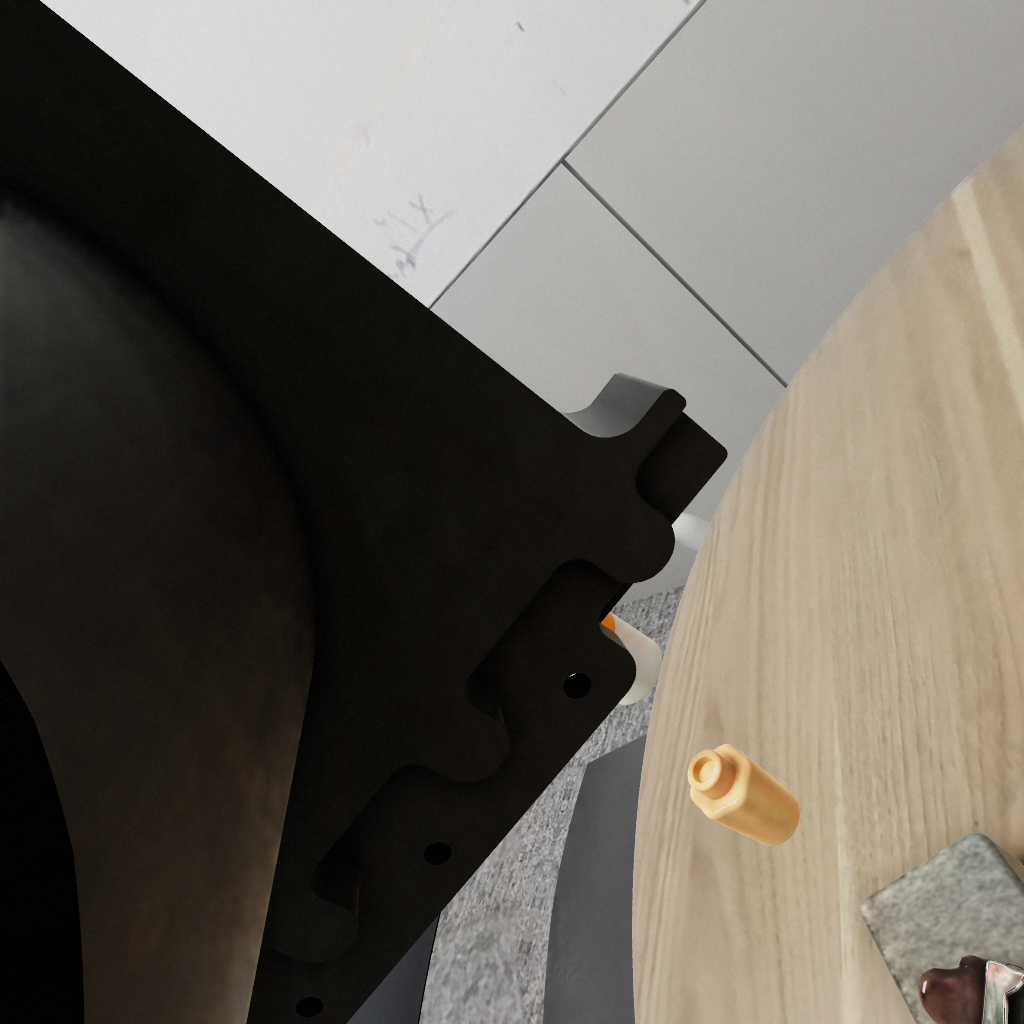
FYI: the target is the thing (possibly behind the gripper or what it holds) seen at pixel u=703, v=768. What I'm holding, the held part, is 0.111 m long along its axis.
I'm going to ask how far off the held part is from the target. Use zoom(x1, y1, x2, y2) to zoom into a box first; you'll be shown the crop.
zoom(530, 610, 770, 850)
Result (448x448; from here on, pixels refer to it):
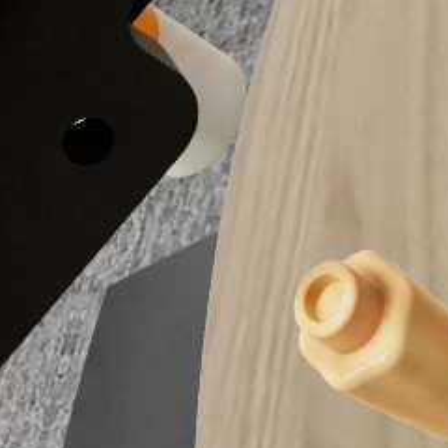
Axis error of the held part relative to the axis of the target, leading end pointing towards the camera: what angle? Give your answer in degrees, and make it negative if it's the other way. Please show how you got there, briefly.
If it were straight, the held part would be seen about 55° from end-on
It's seen about 51° from end-on
Its tail end leans 55 - 51 = 4° nearer to the camera, so its leading end points further from the camera
So: -4
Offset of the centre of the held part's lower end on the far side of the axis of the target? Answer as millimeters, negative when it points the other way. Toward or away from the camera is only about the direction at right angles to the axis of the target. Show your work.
Leading end at (196, 114), target at (323, 296)
Gap along the axis ≈ 29.9 mm
Pushed straight on, it lands at (344, 217)
Its miss has a component of 22.1 px further from the camera
Scale that way ≈ 5.36 px/mm
Offset = 22.1 / 5.36 = 4.1 mm
So: 4.1
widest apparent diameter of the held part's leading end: 133 px
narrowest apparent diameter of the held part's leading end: 86 px
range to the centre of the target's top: 19.3 cm
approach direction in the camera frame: [0.76, 0.56, 0.34]
